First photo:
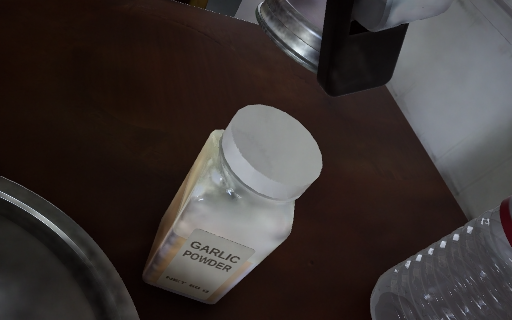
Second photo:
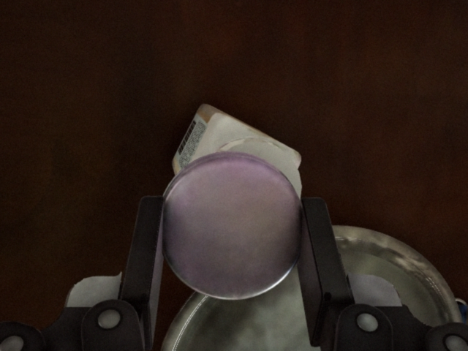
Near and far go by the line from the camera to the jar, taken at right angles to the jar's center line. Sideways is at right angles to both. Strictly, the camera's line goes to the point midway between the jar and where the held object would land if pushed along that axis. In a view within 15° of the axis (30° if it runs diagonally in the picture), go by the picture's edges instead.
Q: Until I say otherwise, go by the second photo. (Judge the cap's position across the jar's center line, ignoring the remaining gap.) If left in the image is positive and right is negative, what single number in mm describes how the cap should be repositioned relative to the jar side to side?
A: -14 mm
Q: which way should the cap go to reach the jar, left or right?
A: right
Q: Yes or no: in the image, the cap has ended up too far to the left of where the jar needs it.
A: Yes
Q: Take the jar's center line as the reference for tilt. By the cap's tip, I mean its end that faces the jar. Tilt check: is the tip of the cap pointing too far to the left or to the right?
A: right
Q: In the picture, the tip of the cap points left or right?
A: right
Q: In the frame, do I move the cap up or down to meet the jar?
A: up
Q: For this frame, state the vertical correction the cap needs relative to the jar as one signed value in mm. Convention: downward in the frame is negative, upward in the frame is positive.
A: +1 mm
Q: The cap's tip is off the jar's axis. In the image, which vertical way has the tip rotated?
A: Down
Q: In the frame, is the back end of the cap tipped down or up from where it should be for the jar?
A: up
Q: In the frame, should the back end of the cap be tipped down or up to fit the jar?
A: down
